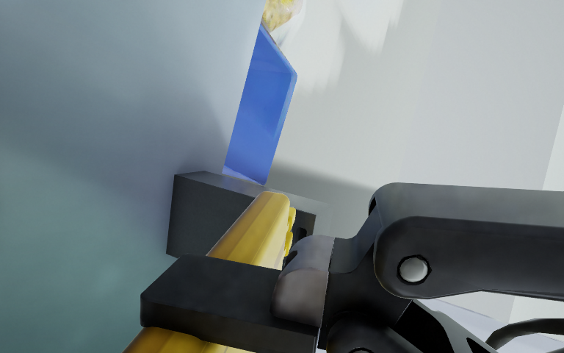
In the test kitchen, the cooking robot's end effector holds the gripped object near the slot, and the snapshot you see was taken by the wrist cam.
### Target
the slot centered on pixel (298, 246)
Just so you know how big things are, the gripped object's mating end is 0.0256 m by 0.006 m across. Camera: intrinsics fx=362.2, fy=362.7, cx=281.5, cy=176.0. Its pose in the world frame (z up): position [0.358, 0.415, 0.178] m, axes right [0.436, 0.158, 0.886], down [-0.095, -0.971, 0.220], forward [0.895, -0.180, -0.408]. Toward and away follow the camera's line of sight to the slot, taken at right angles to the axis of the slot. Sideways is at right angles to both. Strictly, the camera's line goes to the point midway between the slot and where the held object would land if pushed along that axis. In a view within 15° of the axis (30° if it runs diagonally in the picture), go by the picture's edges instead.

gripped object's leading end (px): [291, 222]
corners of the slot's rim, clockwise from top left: [297, 226], [307, 229], [300, 266], [290, 263]
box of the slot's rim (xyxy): [290, 226, 307, 266]
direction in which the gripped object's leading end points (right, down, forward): [0.17, -0.21, 0.96]
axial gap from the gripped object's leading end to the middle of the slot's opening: 11.5 mm
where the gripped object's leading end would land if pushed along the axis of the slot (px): [298, 218]
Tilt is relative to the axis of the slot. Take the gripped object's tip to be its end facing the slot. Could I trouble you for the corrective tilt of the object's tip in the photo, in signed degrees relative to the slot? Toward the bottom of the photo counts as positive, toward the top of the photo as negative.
+14°
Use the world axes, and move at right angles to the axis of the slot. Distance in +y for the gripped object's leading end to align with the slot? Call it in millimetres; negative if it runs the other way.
-19.0
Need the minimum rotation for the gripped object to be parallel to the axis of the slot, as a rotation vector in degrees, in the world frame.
[0, -17, -4]
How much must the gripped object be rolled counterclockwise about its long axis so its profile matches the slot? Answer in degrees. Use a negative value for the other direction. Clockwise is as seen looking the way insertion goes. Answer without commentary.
-2
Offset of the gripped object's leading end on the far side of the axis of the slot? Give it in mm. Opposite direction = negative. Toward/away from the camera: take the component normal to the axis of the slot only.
-10.4
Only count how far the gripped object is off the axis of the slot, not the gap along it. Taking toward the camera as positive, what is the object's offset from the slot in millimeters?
10.4 mm
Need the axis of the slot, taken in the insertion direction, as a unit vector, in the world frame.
[1.00, 0.00, 0.00]
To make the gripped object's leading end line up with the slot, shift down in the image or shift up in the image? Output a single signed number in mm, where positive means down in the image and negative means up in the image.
+16.4
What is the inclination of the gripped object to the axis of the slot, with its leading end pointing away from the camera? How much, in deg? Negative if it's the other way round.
+10
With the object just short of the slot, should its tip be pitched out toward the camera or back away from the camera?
Out toward the camera
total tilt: 17°
